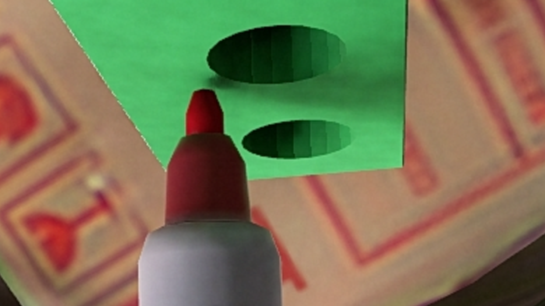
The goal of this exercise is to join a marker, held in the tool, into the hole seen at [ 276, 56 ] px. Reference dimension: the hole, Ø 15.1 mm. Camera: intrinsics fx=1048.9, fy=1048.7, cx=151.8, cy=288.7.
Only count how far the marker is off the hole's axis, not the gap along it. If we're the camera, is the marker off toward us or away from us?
away from us
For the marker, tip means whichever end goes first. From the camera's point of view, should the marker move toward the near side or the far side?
Toward the near side.
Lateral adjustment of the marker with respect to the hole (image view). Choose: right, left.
Right
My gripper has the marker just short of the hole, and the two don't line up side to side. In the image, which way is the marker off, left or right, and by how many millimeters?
Left, 8.2 mm
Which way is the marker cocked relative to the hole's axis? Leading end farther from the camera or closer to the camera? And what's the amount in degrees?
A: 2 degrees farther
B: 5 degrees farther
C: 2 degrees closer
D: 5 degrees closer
D
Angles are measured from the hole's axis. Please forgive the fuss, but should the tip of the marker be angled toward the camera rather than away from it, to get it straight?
No
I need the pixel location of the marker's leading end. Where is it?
(203, 88)
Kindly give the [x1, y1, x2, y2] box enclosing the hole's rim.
[206, 25, 346, 83]
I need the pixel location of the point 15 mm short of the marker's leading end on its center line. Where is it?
(207, 217)
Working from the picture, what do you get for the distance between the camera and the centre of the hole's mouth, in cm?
11.8 cm
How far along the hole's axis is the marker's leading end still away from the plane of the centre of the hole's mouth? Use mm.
0.9 mm
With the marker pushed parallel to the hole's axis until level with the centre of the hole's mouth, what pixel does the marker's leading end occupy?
(203, 81)
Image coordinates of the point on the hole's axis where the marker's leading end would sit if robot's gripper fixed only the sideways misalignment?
(276, 64)
